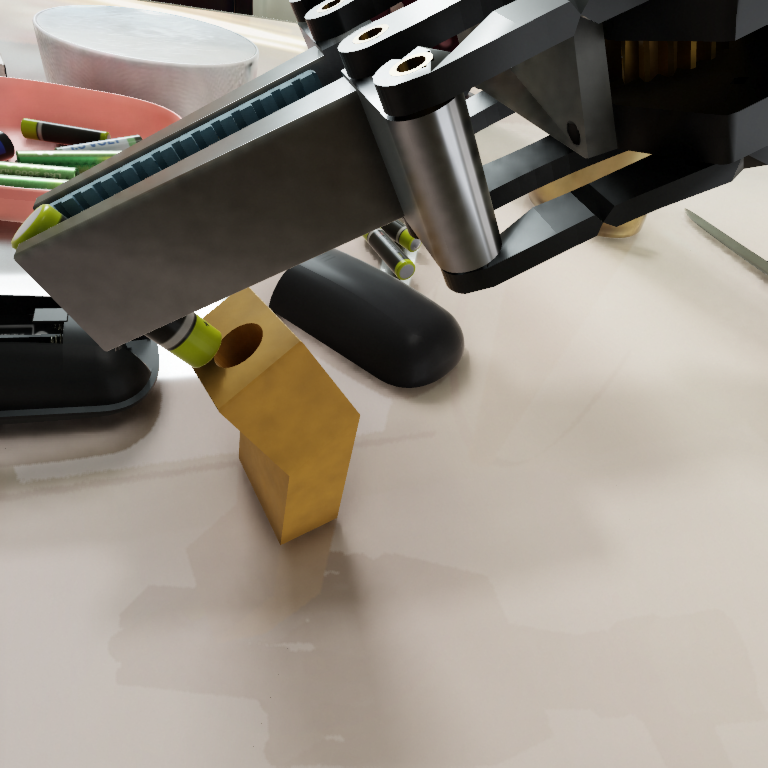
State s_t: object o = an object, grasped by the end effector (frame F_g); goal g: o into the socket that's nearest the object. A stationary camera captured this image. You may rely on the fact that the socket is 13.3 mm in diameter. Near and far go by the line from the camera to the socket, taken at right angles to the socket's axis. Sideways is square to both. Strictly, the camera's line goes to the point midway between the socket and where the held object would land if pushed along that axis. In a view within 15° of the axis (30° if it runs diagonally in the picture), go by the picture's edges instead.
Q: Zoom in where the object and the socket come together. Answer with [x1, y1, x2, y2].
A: [130, 290, 280, 440]
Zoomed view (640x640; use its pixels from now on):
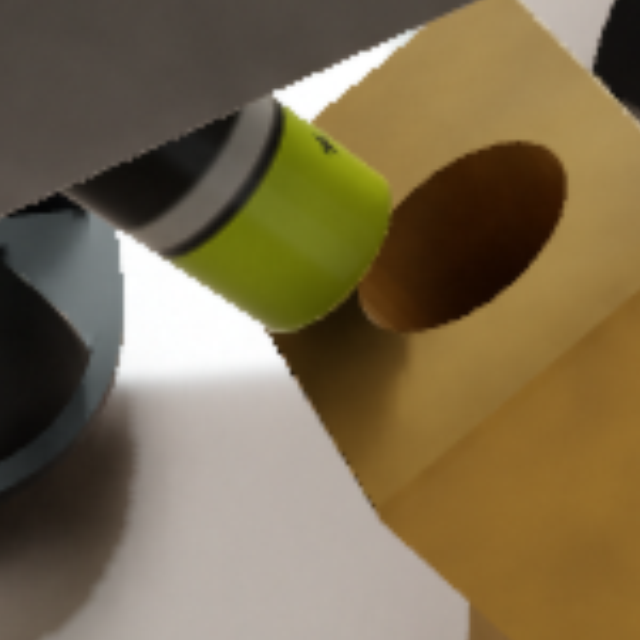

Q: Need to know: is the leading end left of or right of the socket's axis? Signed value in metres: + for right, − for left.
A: -0.006

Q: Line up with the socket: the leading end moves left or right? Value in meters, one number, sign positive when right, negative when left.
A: 0.006

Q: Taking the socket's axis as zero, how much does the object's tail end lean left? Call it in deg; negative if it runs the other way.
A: 9

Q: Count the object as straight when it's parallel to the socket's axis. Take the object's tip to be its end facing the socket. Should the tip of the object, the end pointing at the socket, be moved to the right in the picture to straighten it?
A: No

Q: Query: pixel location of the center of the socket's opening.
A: (461, 234)

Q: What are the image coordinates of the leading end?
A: (346, 267)

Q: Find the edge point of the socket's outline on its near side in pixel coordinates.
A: (512, 284)

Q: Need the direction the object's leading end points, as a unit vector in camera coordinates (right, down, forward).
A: [0.57, 0.50, 0.65]

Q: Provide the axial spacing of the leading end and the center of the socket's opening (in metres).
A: 0.001

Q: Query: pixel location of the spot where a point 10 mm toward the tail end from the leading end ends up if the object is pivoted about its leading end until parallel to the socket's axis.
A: (227, 147)

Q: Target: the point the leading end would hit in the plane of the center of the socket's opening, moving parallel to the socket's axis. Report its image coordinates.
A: (357, 279)

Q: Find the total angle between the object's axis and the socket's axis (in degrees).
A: 11
